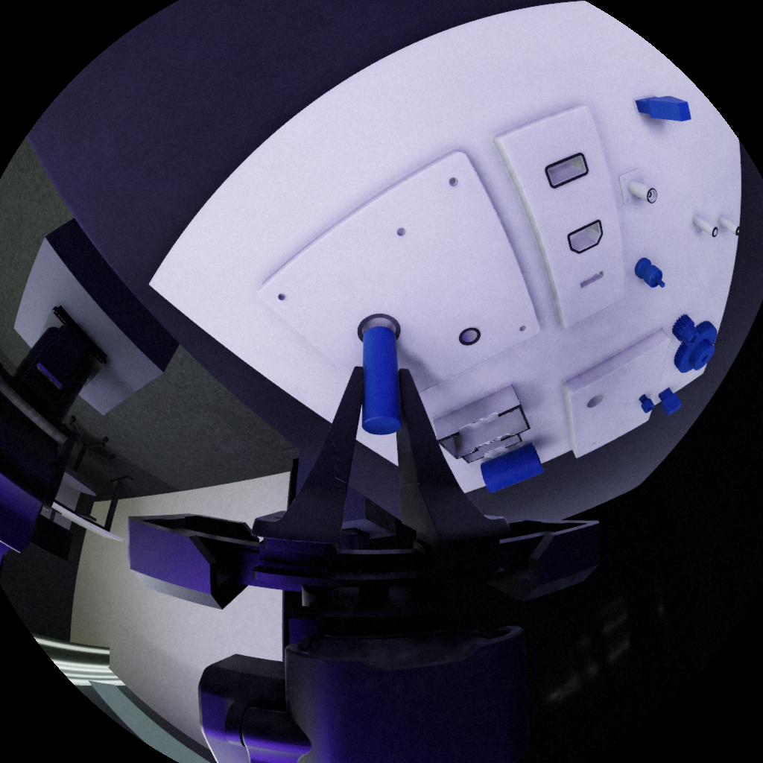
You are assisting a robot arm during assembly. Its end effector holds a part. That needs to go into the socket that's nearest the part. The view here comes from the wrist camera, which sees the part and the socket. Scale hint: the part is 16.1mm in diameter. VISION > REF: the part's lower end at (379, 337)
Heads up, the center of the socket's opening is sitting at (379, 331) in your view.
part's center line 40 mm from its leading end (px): (381, 407)
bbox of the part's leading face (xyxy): [363, 325, 395, 347]
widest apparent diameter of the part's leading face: 32 px
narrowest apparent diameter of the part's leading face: 22 px
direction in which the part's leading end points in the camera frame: [-0.02, -0.82, 0.58]
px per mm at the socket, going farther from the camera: 1.6
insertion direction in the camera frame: [-0.06, -0.73, 0.68]
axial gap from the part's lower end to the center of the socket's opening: 4.5 mm
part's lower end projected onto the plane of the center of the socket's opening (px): (379, 331)

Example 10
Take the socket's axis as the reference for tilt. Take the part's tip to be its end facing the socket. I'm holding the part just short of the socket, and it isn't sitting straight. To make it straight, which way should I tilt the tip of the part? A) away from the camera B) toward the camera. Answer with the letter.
A

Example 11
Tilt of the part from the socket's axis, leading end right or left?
right
